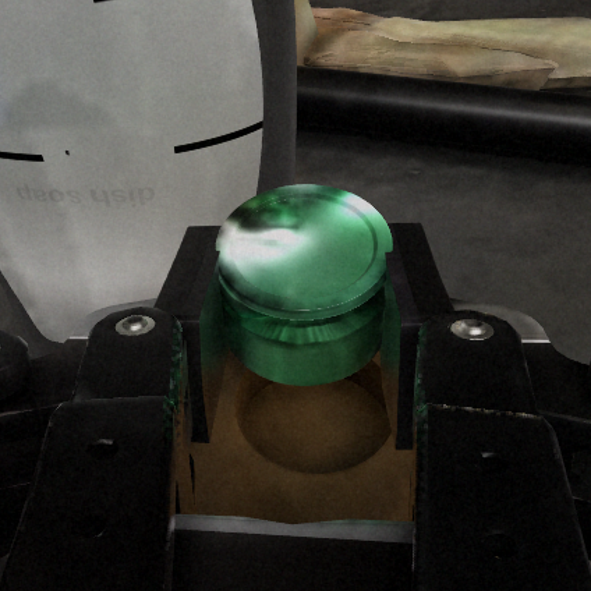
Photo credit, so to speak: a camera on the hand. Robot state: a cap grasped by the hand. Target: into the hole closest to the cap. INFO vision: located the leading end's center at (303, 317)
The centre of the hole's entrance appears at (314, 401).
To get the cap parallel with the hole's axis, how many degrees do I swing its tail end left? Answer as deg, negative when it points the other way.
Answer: 0
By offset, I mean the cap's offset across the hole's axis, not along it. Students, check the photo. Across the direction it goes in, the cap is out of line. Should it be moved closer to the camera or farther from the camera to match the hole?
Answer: Closer
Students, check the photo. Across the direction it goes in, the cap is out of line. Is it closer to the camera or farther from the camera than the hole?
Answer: Farther
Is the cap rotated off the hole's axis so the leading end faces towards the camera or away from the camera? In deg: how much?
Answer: 3 degrees away
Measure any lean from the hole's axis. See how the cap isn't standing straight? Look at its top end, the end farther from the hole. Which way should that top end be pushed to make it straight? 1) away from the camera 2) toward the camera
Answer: 1
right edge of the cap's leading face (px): (388, 316)
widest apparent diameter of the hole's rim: 162 px
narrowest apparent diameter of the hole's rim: 133 px
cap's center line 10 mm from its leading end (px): (302, 281)
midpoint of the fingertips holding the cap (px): (303, 274)
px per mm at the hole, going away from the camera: 4.0
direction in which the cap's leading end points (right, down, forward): [0.10, 0.67, 0.74]
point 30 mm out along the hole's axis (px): (313, 302)
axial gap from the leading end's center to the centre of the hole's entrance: 23.5 mm
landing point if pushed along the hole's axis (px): (305, 392)
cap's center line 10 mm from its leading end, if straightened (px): (303, 279)
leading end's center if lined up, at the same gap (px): (313, 326)
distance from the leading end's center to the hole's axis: 2.8 mm
